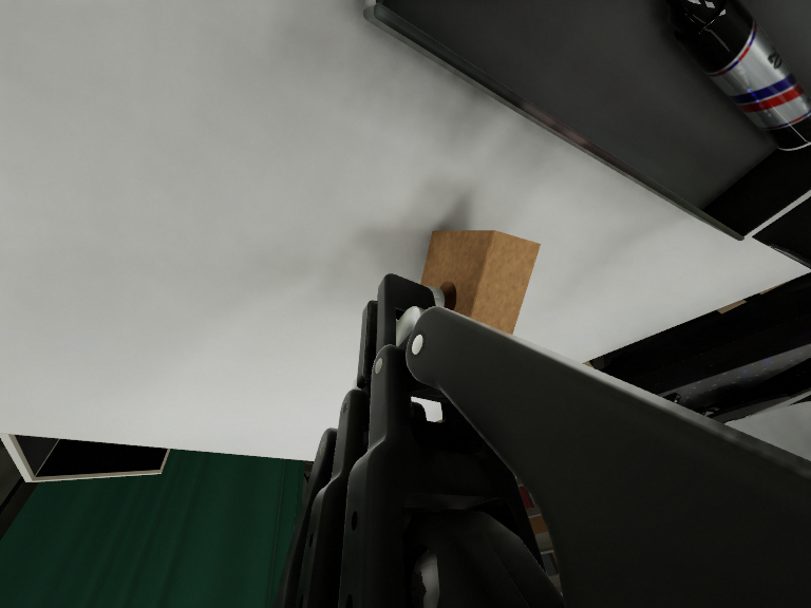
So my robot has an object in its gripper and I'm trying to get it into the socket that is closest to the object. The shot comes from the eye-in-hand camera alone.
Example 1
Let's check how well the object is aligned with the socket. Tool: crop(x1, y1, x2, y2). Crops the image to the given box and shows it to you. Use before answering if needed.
crop(400, 250, 510, 360)
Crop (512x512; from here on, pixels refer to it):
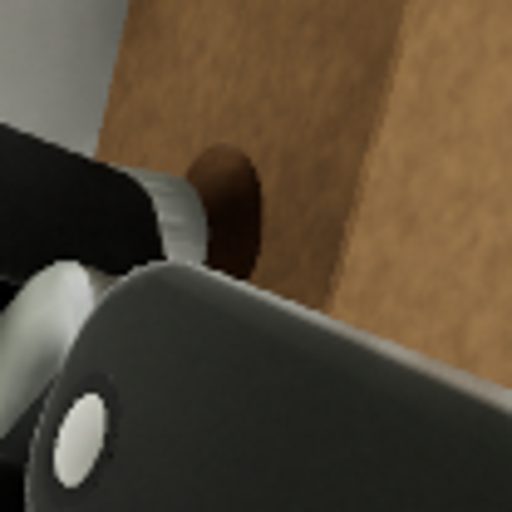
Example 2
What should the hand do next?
Tilt the object's back end 13 degrees to the far side, pivoting on its leading end. Shift the object 1.8 mm toward the top of the picture and 3.4 mm to the far side. Then push it straight in.
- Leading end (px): (160, 242)
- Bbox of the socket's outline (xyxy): [165, 143, 263, 321]
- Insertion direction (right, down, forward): [0.92, 0.12, 0.38]
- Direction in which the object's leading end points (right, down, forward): [0.82, 0.09, 0.57]
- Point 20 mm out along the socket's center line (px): (42, 207)
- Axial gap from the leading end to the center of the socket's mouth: 7.8 mm
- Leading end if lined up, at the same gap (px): (147, 223)
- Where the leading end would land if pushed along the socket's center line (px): (225, 251)
